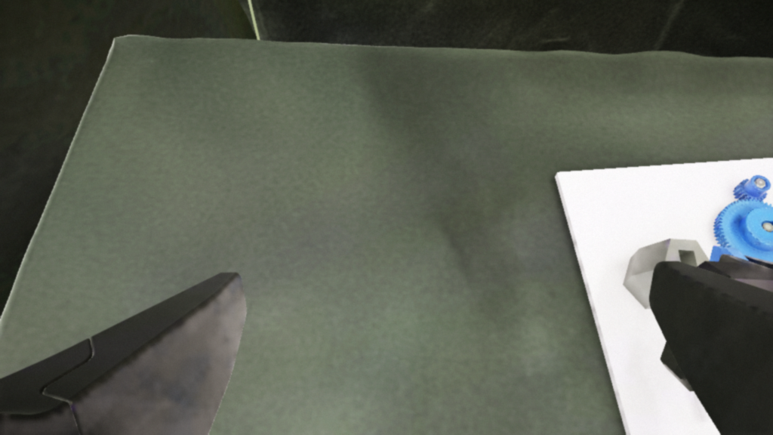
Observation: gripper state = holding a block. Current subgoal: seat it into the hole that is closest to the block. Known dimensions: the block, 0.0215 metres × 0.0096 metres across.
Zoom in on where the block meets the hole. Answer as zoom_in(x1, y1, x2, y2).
zoom_in(630, 210, 730, 310)
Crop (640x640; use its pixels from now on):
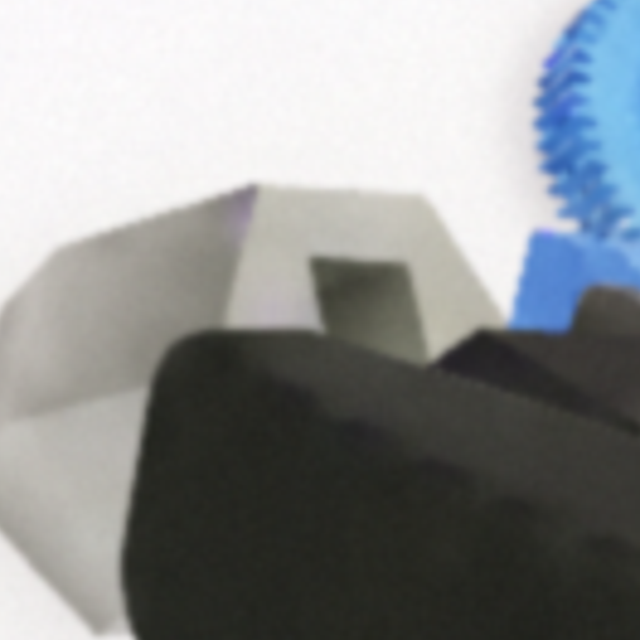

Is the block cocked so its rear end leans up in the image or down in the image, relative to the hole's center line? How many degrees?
Down, 28 degrees

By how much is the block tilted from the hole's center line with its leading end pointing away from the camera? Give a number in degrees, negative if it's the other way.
16

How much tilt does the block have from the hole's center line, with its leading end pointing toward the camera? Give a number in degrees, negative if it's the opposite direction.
-16

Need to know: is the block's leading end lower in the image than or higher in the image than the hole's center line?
Higher

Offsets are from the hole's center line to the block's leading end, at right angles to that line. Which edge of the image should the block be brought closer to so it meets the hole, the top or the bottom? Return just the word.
bottom

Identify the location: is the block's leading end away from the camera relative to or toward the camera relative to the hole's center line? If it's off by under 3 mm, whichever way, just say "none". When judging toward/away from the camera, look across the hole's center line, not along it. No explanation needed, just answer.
none

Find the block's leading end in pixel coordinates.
(537, 314)

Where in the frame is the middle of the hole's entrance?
(384, 377)

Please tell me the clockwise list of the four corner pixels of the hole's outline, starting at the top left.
(306, 255), (408, 260), (462, 499), (358, 497)

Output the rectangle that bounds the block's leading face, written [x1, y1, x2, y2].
[490, 228, 584, 400]

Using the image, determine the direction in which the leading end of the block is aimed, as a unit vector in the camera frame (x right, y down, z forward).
[-0.17, -0.22, 0.96]

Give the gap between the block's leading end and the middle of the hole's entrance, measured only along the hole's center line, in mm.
19.1 mm

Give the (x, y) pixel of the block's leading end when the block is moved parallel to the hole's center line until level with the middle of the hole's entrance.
(384, 353)
